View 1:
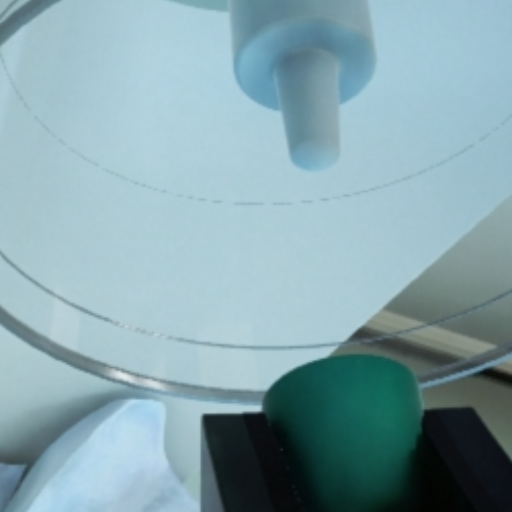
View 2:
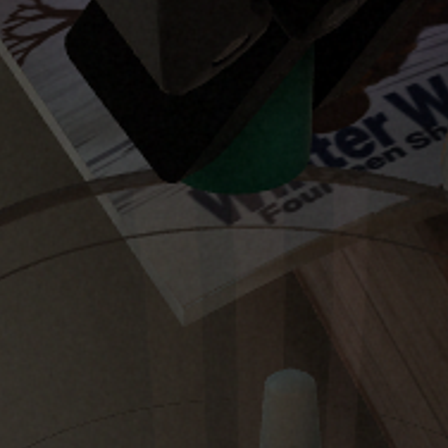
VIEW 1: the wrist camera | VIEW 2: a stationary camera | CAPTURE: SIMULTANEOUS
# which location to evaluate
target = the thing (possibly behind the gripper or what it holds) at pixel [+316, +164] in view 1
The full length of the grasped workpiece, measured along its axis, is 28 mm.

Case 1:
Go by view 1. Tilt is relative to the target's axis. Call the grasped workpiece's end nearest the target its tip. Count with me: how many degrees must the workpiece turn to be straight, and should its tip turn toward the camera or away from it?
2 degrees, away from the camera.
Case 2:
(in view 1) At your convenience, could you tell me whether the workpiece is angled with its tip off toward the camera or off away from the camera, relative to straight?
Toward
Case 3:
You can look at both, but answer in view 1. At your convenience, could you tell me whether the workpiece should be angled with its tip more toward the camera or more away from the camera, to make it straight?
Away
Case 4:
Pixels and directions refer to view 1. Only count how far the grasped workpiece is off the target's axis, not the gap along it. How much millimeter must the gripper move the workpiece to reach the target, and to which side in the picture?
0.8 mm to the right
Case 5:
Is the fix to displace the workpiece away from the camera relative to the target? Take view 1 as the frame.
No
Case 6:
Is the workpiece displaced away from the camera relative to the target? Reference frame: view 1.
Yes
